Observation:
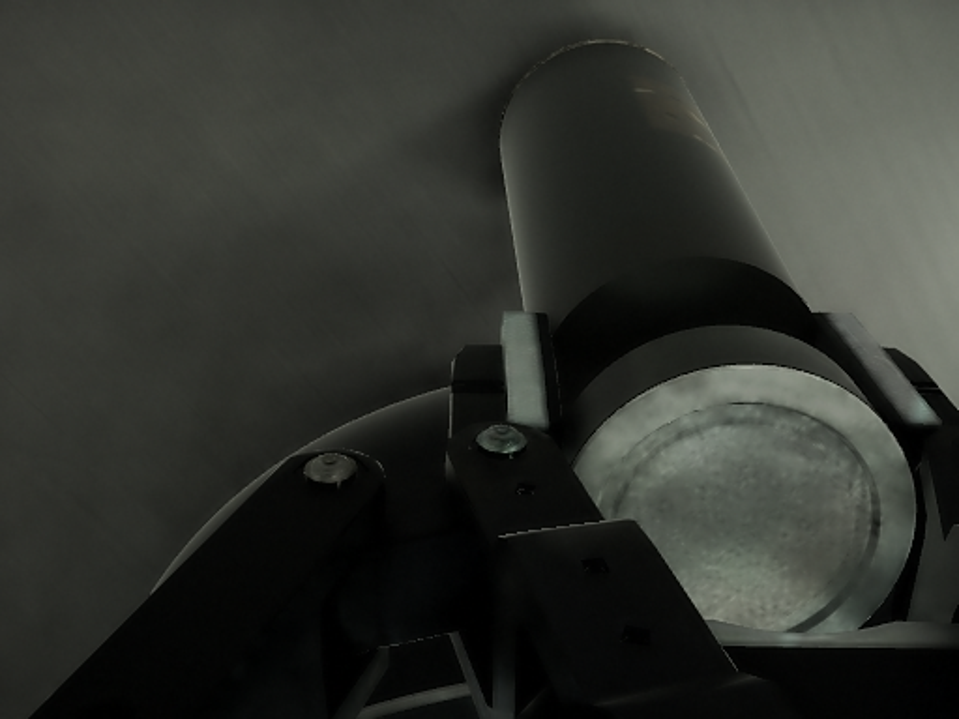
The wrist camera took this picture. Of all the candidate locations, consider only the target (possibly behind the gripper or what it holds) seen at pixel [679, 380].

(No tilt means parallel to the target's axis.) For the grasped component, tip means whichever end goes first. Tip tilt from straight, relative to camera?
13° away from the camera.

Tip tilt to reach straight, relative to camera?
13° toward the camera.

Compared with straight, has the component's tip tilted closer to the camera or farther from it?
Farther from the camera.

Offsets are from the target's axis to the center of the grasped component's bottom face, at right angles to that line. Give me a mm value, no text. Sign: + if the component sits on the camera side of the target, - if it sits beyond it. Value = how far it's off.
2

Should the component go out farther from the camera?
Yes

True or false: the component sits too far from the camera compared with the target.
False
